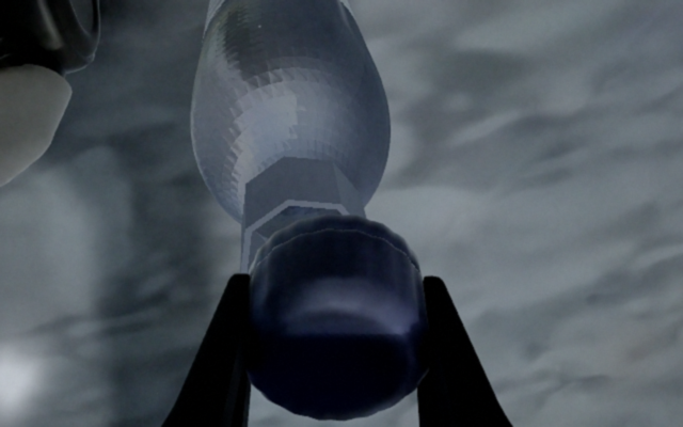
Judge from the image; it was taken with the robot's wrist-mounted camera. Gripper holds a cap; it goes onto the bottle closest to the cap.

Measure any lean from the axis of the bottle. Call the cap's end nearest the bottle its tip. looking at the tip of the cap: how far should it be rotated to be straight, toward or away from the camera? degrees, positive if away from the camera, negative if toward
+5°
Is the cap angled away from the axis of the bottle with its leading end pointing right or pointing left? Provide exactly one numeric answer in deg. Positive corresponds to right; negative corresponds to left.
5
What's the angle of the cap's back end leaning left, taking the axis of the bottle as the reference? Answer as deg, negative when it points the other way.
5
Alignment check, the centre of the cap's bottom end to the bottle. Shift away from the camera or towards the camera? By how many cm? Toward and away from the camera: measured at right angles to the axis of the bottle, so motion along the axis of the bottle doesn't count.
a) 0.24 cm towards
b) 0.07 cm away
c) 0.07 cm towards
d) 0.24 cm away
d
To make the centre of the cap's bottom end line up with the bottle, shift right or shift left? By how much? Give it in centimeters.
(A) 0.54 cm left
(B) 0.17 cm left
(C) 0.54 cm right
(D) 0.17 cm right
A
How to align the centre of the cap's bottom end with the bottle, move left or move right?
Left
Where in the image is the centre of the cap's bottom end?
[335, 277]
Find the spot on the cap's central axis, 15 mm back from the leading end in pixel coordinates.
[336, 329]
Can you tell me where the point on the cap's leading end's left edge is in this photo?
[253, 284]
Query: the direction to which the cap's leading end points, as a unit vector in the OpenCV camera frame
[-0.02, -0.58, 0.81]
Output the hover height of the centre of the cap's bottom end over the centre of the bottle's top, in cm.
1.25
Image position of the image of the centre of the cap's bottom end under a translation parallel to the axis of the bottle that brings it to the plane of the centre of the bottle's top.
[329, 243]
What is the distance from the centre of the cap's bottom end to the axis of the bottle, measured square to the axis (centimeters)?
0.59
